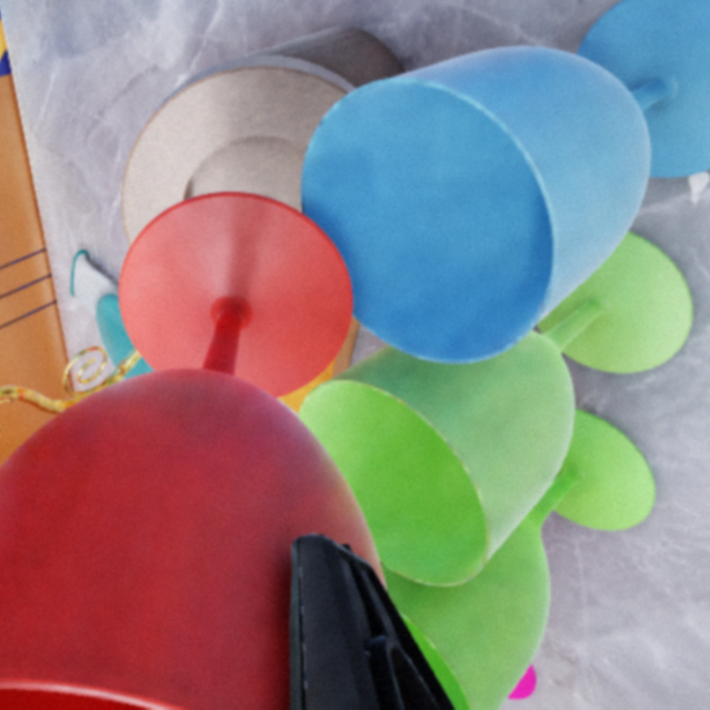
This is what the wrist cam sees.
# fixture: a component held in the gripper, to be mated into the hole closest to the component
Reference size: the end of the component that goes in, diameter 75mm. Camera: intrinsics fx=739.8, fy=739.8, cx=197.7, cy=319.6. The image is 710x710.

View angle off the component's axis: 27.4°
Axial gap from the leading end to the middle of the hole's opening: 136.9 mm
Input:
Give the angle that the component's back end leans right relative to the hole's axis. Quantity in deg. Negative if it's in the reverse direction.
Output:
-1.2
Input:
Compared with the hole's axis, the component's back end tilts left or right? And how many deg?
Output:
1.2° left
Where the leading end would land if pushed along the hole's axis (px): (257, 172)
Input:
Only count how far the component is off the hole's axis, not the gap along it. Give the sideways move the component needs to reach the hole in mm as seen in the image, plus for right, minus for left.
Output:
+4.7 mm
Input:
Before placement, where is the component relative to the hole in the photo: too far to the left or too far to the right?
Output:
It's too far to the left.
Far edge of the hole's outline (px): (248, 284)
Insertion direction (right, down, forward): [0.13, -0.48, 0.87]
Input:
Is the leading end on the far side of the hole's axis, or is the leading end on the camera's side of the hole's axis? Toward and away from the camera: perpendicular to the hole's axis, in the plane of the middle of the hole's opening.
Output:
Camera's side
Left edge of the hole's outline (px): (182, 202)
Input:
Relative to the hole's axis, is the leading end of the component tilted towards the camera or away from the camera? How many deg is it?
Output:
0.7° away
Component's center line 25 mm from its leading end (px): (224, 341)
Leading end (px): (233, 303)
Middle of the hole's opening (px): (260, 214)
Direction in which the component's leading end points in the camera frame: [0.14, -0.47, 0.87]
